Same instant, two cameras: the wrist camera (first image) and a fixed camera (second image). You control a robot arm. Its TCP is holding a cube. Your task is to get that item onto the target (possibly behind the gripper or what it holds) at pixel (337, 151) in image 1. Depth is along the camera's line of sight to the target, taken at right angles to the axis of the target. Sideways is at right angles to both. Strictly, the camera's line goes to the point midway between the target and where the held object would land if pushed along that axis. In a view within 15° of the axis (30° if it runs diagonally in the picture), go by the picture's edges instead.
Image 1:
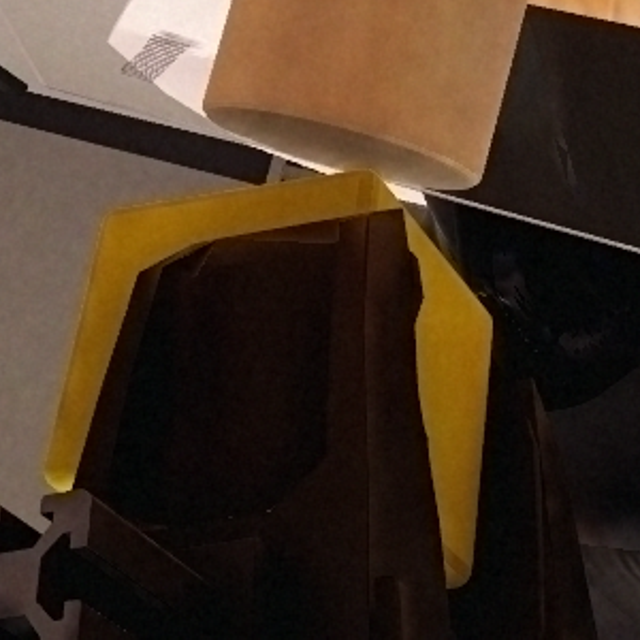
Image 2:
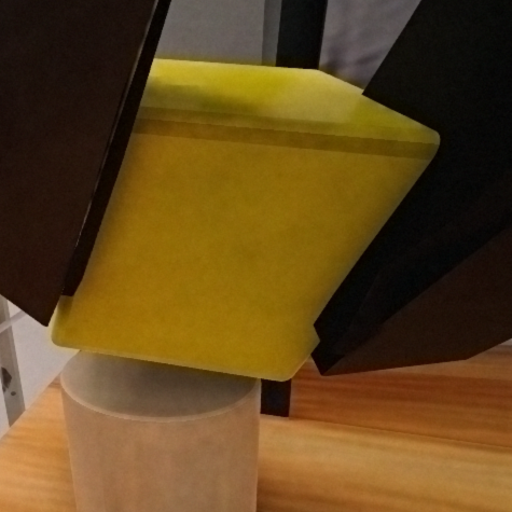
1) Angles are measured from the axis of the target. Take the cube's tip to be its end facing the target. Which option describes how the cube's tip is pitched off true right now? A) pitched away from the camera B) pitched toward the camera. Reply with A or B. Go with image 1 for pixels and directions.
A
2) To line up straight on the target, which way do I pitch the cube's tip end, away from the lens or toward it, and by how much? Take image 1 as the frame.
Toward the lens, 25°
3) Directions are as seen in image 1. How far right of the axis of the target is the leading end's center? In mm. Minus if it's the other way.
-0.6
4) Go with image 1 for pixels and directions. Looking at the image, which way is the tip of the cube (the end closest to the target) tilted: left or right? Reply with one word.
left
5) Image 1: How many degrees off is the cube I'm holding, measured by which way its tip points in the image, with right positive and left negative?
-6°
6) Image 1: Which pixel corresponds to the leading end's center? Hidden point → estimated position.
(301, 260)
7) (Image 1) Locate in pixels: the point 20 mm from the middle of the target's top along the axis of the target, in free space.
(284, 344)
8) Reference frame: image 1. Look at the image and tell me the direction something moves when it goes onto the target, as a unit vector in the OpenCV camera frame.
[0.28, -0.95, 0.13]
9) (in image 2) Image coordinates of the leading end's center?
(148, 298)
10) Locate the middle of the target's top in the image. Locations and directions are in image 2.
(150, 367)
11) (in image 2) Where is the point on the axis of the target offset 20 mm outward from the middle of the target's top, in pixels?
(144, 244)
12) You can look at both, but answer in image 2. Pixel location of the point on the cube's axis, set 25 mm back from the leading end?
(221, 122)
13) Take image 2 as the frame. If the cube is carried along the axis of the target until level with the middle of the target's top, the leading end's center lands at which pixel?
(152, 366)
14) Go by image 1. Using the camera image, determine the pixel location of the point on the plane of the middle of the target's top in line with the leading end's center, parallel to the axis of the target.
(331, 149)
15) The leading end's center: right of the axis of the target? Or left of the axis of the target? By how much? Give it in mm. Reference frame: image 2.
Right, 0.2 mm
